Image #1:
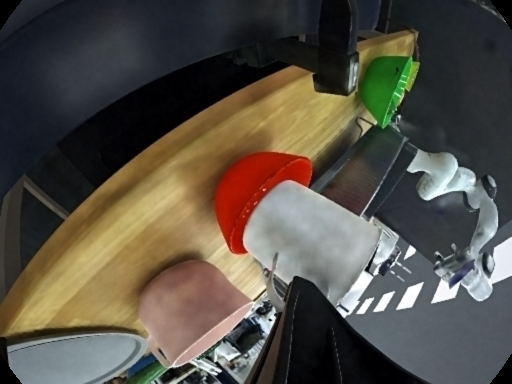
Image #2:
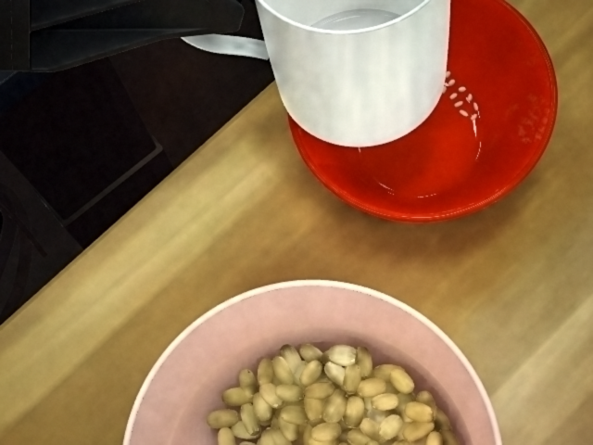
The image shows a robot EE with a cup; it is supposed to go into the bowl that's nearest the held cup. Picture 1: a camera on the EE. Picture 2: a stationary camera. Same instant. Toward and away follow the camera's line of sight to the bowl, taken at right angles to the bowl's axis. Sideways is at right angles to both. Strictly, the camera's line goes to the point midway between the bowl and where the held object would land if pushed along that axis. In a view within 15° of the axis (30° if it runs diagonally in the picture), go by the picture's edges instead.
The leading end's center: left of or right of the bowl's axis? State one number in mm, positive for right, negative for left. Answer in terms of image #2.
-23

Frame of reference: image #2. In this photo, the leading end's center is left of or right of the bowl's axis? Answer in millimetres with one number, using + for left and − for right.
23

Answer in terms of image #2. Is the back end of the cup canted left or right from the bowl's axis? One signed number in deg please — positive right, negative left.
0

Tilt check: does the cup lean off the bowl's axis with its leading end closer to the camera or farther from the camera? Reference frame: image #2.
Closer

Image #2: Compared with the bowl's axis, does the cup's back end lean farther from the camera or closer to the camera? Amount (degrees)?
6° farther

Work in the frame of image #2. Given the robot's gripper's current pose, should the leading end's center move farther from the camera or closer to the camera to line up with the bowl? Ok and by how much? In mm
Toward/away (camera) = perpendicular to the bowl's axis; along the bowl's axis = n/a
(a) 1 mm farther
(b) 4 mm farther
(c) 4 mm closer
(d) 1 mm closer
c

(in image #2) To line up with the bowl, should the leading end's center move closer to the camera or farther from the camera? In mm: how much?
4 mm closer
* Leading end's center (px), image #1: (269, 215)
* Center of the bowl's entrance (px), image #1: (274, 210)
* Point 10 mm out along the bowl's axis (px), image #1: (282, 216)
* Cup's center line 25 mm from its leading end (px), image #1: (294, 232)
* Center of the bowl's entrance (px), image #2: (419, 93)
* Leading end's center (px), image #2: (361, 79)
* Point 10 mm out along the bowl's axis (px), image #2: (419, 82)
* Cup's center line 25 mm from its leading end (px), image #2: (357, 42)
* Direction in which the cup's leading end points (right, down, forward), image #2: [0.11, 0.44, 0.89]
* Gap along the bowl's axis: 8 mm
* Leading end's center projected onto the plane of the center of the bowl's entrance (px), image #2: (362, 87)
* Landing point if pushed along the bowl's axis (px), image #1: (263, 210)
